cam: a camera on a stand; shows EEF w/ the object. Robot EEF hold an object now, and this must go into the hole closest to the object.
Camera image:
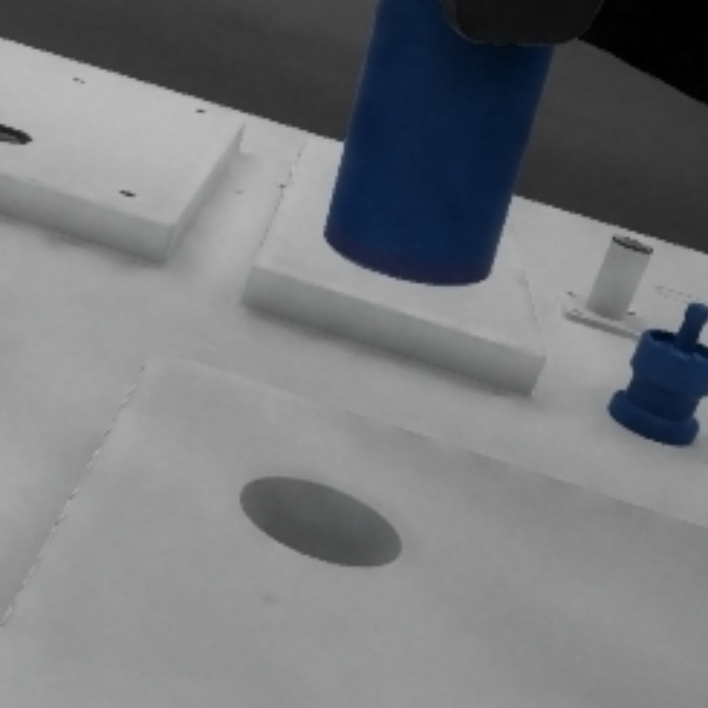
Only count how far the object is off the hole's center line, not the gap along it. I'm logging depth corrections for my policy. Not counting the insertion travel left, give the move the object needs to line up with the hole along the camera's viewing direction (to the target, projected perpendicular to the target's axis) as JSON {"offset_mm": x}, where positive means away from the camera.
{"offset_mm": -1}
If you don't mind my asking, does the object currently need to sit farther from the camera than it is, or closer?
closer
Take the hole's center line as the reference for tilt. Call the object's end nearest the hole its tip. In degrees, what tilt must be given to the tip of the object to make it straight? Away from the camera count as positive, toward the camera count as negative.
-2°
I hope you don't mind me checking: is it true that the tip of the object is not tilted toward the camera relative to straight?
Yes
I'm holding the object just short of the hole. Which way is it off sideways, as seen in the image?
Left.
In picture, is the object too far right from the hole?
No
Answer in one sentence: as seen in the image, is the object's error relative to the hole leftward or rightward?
Its error is leftward.
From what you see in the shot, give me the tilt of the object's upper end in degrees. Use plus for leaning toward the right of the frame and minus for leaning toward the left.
-4°
